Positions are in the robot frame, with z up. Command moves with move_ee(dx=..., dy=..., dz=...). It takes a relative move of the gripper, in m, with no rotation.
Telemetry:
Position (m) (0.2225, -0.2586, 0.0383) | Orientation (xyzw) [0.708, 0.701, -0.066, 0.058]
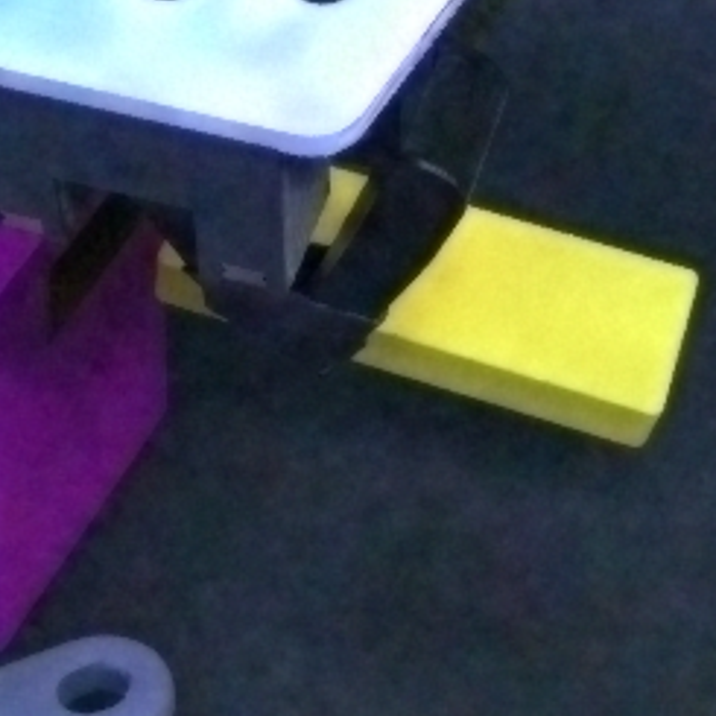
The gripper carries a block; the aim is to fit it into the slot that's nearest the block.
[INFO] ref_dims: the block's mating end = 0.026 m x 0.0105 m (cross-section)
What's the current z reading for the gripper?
0.0383 m
